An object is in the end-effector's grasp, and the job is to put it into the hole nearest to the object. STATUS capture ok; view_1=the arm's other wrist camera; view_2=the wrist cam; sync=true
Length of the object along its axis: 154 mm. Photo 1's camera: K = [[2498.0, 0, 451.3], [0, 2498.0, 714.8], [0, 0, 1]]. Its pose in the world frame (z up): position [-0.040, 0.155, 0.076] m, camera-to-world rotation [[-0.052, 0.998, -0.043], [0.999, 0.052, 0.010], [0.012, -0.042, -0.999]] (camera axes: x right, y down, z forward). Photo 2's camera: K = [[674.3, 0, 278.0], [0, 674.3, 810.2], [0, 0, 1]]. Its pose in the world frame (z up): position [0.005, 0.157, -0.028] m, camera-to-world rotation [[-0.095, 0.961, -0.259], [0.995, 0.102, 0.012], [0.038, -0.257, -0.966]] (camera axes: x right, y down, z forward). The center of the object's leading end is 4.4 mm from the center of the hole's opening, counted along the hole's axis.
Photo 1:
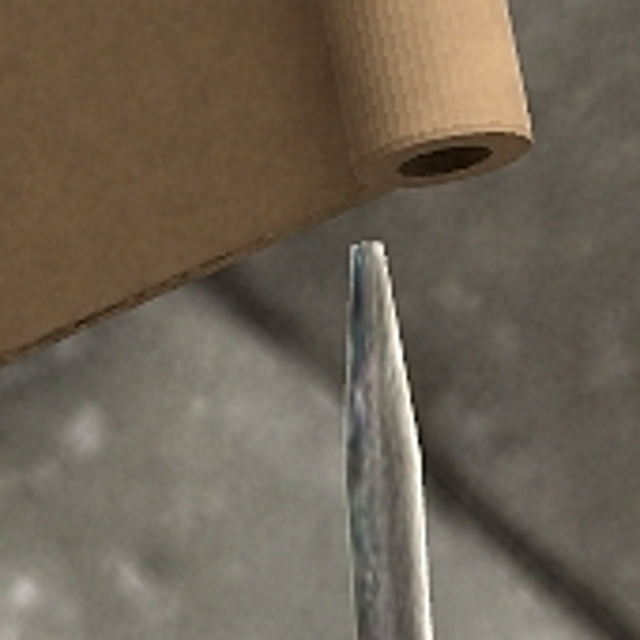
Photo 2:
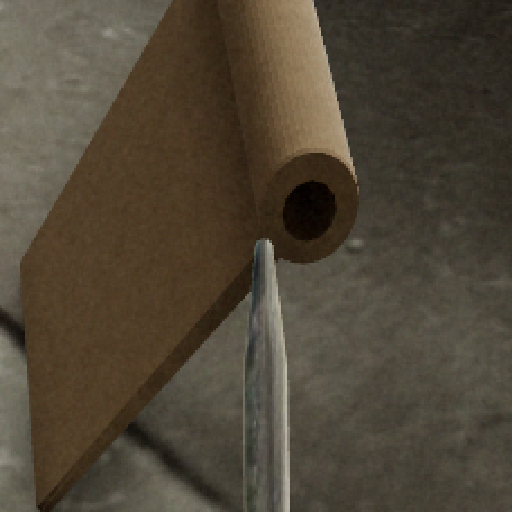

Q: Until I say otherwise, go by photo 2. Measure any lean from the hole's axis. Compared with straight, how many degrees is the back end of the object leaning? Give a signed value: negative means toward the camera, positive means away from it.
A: +13.0°
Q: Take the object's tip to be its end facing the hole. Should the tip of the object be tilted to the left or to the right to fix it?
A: The tip should be tilted to the left.
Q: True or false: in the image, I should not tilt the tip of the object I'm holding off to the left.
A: False
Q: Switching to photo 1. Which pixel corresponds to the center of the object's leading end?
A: (367, 244)
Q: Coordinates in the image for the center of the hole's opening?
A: (444, 161)
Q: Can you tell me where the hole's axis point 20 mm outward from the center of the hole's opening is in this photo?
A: (502, 459)
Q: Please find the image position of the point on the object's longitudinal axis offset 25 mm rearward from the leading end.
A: (392, 617)
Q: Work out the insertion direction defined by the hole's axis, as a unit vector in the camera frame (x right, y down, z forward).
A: [-0.19, -0.98, 0.04]
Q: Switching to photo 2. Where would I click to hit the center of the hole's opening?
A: (309, 212)
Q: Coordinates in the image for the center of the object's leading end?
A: (263, 246)
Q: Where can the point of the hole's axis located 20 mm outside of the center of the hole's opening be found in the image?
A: (337, 345)
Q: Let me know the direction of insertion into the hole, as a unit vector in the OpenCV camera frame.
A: [-0.15, -0.96, 0.25]
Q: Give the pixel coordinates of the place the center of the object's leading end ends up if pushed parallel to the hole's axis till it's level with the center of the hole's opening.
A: (258, 218)
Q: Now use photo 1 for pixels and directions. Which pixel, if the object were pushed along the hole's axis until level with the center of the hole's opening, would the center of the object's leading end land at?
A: (354, 179)
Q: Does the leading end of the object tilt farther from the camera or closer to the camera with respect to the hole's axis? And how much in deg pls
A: Closer, 15.0°
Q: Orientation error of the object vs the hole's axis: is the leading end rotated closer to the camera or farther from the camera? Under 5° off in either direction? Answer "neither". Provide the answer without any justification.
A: Closer
